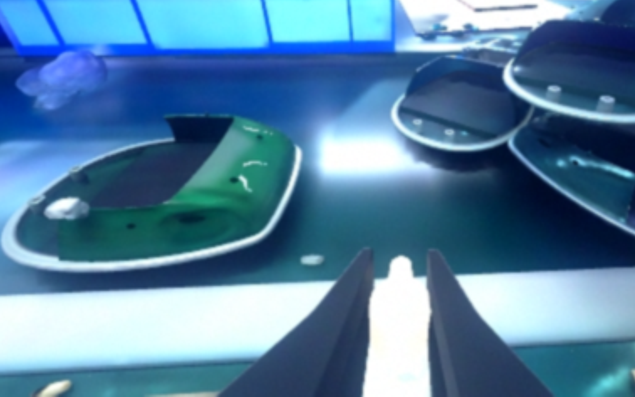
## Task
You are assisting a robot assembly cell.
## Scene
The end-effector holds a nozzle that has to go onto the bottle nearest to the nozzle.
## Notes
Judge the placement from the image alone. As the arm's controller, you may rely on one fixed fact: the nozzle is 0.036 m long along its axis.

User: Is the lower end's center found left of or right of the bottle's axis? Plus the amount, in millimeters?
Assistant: 1.9 mm left

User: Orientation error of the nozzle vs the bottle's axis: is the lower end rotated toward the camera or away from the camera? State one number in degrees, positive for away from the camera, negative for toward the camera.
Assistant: 3

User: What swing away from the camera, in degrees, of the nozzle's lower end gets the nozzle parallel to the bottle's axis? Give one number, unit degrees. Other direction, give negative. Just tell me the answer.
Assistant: -3

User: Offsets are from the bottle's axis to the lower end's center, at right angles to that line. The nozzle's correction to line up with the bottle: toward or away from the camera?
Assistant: Toward

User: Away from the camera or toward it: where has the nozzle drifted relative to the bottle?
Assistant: Away from it
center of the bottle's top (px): (406, 363)
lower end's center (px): (399, 335)
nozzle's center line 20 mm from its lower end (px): (398, 298)
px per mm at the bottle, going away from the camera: 3.6
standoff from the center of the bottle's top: 11.7 mm
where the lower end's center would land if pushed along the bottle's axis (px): (400, 356)
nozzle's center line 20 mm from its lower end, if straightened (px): (398, 294)
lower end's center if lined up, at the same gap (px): (406, 343)
